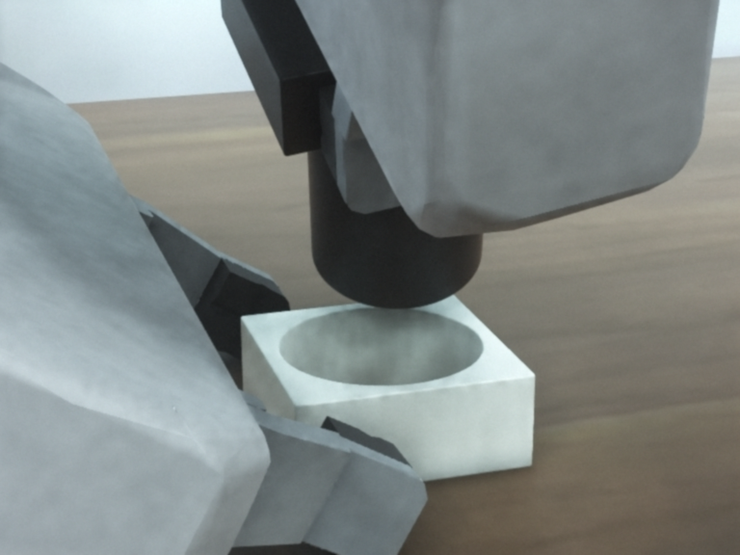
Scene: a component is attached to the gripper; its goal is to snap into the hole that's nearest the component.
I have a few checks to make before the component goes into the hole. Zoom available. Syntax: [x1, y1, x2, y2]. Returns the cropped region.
[180, 0, 610, 430]
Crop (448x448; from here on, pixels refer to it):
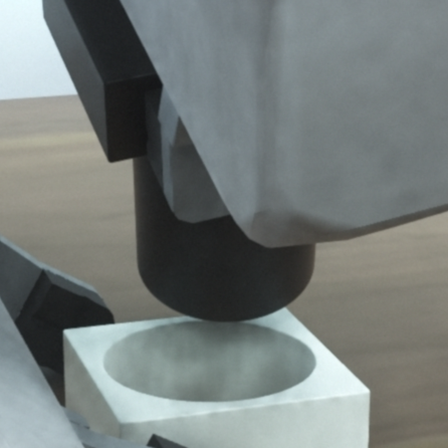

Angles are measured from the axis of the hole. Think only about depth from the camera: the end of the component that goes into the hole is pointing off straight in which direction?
Away from the camera

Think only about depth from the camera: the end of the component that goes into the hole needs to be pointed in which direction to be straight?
Toward the camera

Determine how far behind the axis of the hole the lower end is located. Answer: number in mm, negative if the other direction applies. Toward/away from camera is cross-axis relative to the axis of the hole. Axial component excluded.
21.9

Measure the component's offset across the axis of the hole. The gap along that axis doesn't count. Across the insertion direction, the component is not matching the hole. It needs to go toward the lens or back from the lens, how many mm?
Toward the lens, 21.9 mm.

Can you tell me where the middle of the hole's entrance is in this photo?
[209, 358]

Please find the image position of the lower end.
[225, 260]

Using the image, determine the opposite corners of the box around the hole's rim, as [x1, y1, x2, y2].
[102, 321, 315, 401]

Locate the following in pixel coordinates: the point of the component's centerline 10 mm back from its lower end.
[226, 223]

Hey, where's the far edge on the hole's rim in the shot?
[209, 320]

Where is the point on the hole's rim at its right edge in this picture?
[316, 359]

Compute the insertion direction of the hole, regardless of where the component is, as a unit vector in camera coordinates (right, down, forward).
[0.00, 0.94, 0.34]

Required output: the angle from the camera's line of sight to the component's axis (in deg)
47

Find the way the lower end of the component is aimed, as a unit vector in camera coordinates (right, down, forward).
[0.01, 0.71, 0.70]

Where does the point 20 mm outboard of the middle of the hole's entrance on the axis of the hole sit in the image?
[209, 260]

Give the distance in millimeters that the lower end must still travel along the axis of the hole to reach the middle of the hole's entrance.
12.6 mm

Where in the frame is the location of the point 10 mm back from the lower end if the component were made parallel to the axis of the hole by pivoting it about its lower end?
[226, 213]

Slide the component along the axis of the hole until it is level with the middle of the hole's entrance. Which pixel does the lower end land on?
[225, 318]
